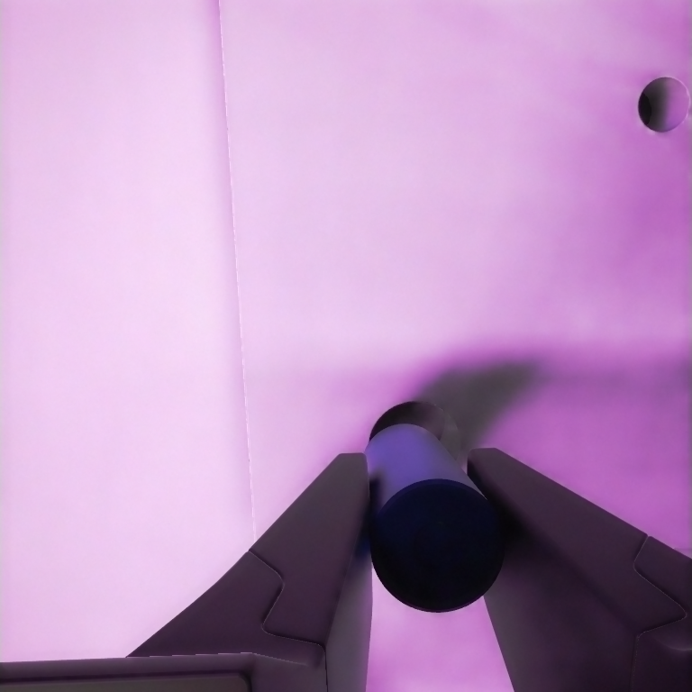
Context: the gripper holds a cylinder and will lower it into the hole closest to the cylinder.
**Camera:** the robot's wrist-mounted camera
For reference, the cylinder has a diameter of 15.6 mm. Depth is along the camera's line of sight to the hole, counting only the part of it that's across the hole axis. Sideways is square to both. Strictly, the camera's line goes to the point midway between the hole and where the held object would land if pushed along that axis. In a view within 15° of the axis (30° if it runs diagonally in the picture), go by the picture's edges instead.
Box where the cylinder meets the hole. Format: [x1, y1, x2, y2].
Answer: [140, 272, 560, 692]
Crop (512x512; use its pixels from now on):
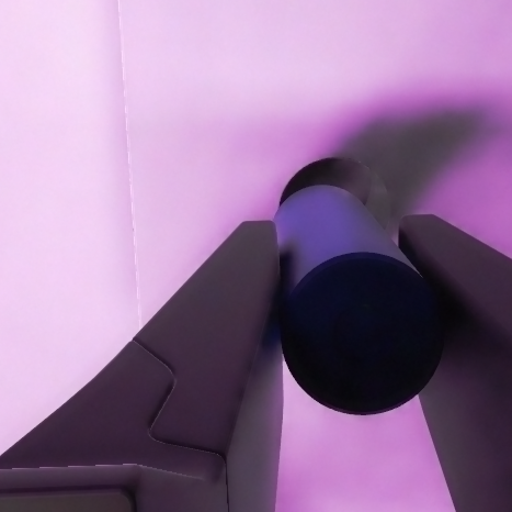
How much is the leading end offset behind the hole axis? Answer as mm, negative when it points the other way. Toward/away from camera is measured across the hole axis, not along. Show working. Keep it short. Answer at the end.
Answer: Leading end at (322, 236), hole at (334, 211)
Gap along the axis ≈ 2.8 mm
Pushed straight in, it lands at (319, 230)
Its miss has a component of 10.7 px away from the viewer
Scale that way ≈ 6.22 px/mm
Offset = 10.7 / 6.22 = 1.7 mm
Final answer: +1.7
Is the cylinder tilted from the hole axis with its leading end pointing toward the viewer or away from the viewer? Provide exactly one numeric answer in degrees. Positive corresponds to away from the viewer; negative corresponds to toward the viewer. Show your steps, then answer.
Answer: If it were straight, the cylinder would be seen about 23° from end-on
It's seen about 12° from end-on
Its rear end leans 23 - 12 = 11° toward the viewer, so its leading end points away from the viewer
Final answer: +11
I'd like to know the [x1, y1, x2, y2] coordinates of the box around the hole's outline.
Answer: [279, 158, 388, 263]
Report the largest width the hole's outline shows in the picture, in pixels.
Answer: 111
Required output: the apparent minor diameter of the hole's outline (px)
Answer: 104
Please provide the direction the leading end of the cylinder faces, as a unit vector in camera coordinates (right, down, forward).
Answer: [0.00, -0.03, 1.00]
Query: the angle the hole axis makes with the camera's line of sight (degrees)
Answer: 22
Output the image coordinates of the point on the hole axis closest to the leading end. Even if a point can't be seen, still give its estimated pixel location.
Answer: (337, 218)
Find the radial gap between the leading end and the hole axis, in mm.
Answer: 3.7
